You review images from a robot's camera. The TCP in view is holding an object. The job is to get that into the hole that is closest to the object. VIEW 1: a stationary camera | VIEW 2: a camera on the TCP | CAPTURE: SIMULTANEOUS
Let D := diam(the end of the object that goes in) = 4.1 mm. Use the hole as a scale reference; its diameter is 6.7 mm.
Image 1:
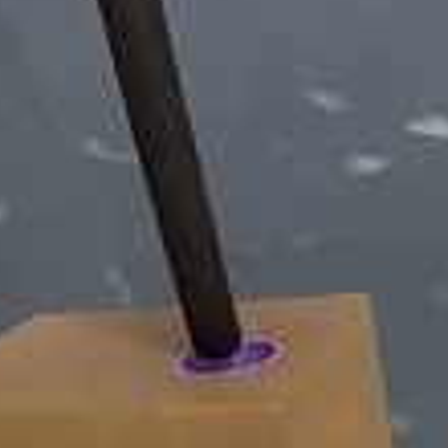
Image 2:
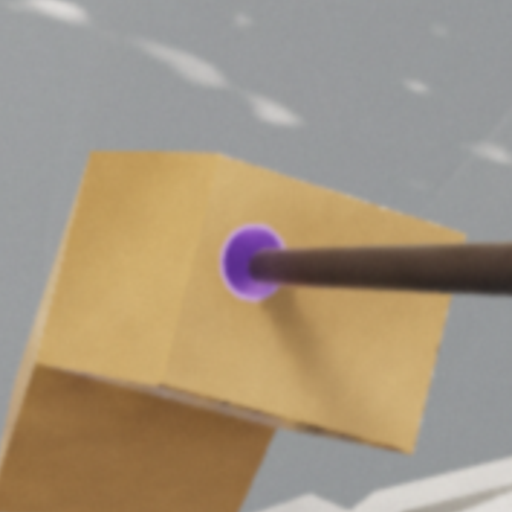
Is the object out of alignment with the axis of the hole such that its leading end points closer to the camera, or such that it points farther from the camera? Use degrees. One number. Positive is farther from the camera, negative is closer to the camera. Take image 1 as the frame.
1.8
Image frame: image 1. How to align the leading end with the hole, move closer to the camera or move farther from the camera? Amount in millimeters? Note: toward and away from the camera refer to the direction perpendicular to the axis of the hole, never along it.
Closer, 0.6 mm
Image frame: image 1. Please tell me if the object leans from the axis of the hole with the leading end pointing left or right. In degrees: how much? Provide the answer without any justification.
Right, 4.2°
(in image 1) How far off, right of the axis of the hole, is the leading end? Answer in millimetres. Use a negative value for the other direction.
-0.5
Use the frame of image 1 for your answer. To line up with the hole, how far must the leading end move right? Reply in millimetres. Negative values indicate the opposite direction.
0.5
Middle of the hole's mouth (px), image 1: (228,356)
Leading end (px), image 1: (220,354)
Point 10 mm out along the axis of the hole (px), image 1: (203,217)
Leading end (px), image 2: (259,267)
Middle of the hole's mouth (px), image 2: (254,262)
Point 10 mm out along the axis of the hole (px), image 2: (303,266)
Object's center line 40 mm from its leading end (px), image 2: (506,268)
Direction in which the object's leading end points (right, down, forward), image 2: [-0.58, 0.02, 0.82]
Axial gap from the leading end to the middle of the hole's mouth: 0.1 mm
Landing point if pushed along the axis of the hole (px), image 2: (259,267)
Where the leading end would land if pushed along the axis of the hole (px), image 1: (220,355)
